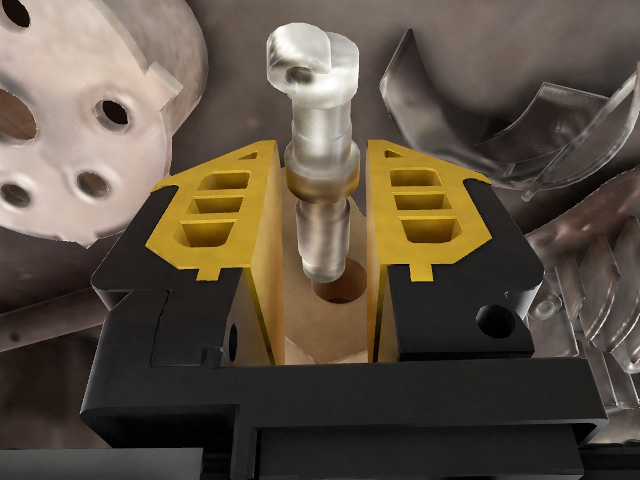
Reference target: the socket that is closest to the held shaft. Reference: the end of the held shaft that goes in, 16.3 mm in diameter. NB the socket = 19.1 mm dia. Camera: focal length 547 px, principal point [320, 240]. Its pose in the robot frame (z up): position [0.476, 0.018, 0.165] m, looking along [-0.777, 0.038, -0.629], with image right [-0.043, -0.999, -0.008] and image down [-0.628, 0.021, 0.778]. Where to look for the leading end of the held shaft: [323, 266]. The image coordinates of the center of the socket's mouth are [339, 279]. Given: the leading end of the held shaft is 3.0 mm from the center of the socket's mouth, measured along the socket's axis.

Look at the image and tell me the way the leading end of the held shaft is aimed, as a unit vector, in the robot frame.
[-1.00, 0.03, 0.01]

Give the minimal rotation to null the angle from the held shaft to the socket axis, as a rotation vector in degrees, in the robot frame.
[0, 0, 0]

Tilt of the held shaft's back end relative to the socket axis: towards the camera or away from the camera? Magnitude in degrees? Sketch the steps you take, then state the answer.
If it were straight, the held shaft would be seen about 36° from end-on
It's seen about 37° from end-on
Its back end leans 37 - 36 = 1° away from the camera, so its leading end points towards the camera
Answer: away, 1 degree

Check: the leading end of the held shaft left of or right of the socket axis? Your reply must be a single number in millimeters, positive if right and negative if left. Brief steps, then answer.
Leading end at [323, 266], socket at [339, 279]
Gap along the axis ≈ 3.0 mm
Pushed straight in, it lands at [324, 272]
Its miss has a component of 15.3 px left
Scale that way ≈ 2.98 px/mm
Offset = 15.3 / 2.98 = 5.1 mm
Answer: -5.1

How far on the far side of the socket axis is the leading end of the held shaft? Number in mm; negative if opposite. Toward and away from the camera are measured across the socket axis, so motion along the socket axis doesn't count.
3.0

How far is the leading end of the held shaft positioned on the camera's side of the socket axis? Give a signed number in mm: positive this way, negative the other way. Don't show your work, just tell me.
-3.0

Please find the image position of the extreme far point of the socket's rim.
[339, 256]

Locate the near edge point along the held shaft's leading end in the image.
[323, 284]

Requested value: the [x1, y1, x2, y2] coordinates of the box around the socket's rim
[310, 256, 367, 304]

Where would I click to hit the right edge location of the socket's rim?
[368, 279]

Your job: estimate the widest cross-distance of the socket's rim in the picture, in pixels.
57 px

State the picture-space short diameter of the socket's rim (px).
47 px

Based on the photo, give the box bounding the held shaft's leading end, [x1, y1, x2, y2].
[302, 250, 345, 284]

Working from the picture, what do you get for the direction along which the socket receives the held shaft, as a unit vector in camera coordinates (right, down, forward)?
[0.02, 0.63, 0.78]

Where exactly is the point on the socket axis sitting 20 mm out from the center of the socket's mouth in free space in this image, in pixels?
[339, 241]

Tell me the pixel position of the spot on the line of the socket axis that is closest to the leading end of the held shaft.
[339, 274]

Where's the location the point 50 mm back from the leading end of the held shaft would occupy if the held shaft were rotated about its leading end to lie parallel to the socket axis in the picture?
[321, 154]
